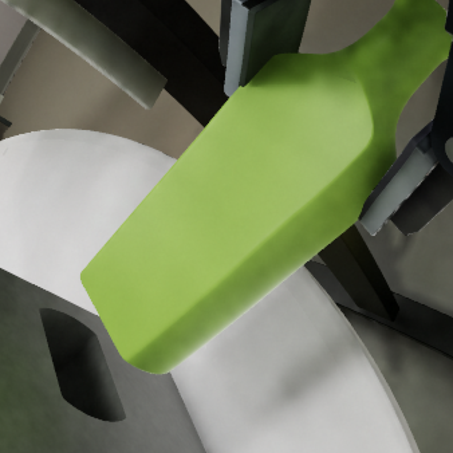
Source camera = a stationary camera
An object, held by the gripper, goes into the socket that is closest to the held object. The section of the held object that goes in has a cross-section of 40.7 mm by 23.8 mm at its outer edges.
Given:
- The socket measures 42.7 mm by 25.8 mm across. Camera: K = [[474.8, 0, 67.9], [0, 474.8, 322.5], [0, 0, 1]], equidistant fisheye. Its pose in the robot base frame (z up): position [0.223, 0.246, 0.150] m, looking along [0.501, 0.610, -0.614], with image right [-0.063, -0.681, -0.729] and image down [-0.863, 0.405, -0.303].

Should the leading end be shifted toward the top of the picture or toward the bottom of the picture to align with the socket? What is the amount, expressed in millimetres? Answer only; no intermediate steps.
0 mm
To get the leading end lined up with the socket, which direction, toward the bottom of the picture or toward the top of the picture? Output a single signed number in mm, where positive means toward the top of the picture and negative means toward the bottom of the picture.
0
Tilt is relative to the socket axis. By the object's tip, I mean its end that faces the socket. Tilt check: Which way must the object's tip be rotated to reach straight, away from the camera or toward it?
The tip must be rotated 4° toward the camera.
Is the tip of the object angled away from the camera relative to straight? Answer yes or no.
yes
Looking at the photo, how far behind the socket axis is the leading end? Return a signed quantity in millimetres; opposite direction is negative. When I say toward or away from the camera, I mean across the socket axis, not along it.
0
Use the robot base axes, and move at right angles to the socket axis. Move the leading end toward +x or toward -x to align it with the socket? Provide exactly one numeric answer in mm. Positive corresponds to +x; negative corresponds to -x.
0
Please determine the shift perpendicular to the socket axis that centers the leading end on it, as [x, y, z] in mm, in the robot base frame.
[0.4, 0.1, -0.3]
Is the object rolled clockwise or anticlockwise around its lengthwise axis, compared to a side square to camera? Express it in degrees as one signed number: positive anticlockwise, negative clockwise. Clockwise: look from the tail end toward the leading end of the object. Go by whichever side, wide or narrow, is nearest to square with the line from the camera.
-30
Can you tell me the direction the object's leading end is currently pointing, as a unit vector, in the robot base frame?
[-0.25, 0.97, -0.05]
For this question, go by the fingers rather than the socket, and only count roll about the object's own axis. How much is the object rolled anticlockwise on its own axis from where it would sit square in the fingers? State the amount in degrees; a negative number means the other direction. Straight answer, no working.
-17
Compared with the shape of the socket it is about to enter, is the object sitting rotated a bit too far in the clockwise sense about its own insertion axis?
No
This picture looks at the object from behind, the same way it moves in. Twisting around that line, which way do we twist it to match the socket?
Clockwise.
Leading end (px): (125, 321)
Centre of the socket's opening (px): (81, 362)
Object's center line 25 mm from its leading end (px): (187, 262)
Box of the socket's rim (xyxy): [39, 307, 124, 421]
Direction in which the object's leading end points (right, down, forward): [-0.61, 0.62, 0.50]
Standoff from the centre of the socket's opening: 19 mm
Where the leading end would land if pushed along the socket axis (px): (81, 362)
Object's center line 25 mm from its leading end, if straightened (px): (188, 262)
